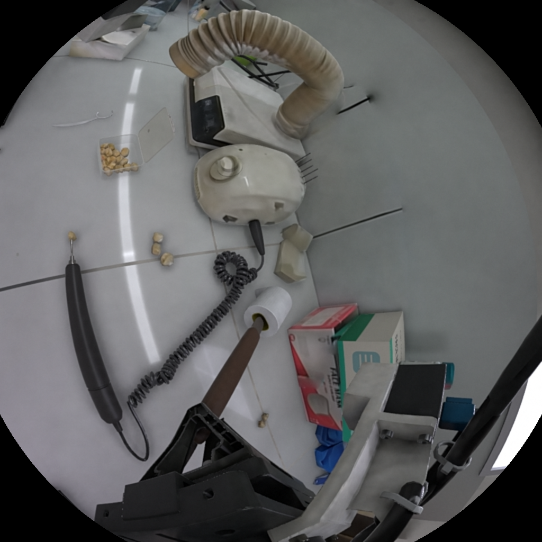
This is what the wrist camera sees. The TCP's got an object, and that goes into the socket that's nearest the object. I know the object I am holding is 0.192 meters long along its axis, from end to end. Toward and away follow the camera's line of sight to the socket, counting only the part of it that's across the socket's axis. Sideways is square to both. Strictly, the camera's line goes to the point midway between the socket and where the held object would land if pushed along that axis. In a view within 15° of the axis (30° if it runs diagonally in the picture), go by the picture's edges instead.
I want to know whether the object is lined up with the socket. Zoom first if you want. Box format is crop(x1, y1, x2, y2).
crop(200, 280, 300, 380)
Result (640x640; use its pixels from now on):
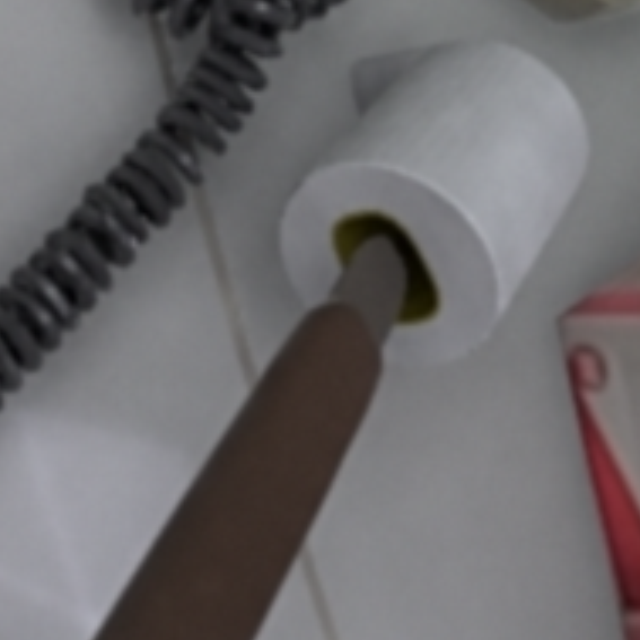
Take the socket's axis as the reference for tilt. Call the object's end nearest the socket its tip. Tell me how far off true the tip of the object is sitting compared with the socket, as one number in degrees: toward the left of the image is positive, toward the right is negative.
5.4°
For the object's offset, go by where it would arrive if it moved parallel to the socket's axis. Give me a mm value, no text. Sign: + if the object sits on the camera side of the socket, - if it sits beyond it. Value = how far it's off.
6.3
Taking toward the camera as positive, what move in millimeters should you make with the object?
-6.3 mm
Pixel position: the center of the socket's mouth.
[385, 269]
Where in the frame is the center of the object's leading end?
[394, 253]
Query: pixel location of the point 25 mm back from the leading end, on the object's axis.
[346, 339]
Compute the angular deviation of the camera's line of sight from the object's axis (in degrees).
40.0
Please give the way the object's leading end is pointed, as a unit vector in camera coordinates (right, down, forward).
[0.27, -0.37, 0.89]
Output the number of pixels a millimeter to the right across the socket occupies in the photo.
5.6
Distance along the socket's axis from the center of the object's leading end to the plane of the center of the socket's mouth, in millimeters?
2.3 mm
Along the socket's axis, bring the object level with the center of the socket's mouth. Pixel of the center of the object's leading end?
[399, 246]
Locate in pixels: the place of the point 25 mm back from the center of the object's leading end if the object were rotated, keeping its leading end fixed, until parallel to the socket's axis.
[331, 334]
